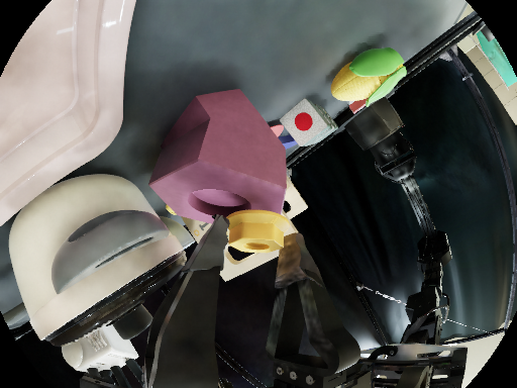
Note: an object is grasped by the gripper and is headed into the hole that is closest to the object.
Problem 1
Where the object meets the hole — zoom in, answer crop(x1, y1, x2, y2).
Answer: crop(140, 130, 350, 340)
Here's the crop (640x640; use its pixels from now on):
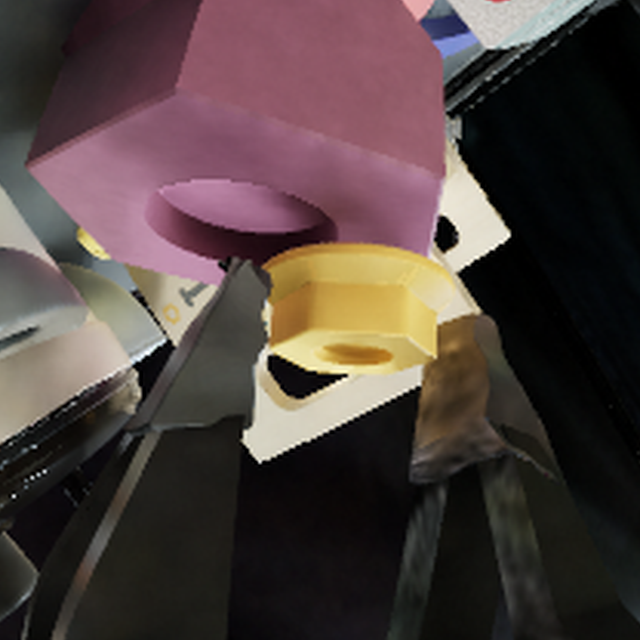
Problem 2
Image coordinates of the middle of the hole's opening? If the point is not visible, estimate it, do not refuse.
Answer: (240, 229)
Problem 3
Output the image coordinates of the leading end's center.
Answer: (356, 285)
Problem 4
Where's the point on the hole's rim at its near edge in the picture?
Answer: (234, 181)
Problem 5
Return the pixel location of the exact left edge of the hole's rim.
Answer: (144, 218)
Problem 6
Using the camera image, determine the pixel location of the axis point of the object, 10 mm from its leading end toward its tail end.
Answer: (353, 339)
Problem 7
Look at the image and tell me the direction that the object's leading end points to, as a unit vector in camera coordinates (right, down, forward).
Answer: [0.04, -0.85, 0.52]
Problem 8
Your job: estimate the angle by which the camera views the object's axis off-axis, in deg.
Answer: 67 deg
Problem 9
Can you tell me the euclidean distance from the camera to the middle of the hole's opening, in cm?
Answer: 11.0 cm
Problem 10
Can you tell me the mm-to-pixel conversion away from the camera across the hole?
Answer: 2.3
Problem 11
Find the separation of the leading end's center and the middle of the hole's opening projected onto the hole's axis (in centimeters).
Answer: 0.87 cm
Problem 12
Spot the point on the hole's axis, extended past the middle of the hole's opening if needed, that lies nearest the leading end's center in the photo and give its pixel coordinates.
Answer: (233, 274)
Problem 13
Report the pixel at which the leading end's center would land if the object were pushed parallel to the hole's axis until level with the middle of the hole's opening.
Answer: (358, 239)
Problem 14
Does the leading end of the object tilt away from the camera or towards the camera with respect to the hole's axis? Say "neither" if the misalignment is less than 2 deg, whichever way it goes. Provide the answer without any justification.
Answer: Away
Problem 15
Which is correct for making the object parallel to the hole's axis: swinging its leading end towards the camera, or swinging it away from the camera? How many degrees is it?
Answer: Towards, 3 deg
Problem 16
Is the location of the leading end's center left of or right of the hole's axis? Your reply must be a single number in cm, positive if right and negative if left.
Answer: 2.17
